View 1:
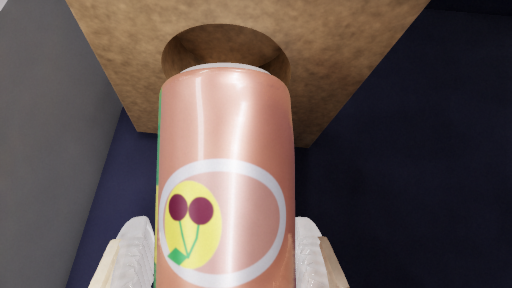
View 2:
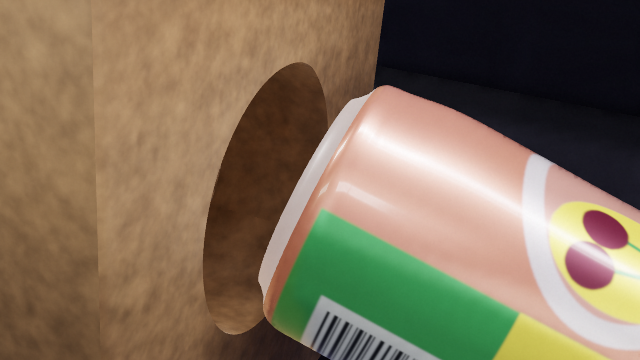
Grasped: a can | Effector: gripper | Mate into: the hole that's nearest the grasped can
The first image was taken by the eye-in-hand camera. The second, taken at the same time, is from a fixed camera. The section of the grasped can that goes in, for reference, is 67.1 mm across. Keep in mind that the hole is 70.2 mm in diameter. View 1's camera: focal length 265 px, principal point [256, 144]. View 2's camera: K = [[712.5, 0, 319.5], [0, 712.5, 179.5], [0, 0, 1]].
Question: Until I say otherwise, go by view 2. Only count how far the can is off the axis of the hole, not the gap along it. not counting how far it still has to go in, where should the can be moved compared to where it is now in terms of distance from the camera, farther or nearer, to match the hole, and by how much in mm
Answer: farther, 2 mm

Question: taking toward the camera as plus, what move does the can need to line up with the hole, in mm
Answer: -2 mm

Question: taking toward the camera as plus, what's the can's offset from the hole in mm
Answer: +2 mm

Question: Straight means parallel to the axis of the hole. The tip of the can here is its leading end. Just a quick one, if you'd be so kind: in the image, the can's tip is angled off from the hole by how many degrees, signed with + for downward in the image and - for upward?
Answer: -13°

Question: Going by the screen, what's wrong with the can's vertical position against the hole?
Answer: It's high

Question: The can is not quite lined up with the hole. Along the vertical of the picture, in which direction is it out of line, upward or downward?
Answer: Upward

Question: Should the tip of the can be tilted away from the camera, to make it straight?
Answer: Yes

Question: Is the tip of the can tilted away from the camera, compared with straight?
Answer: No
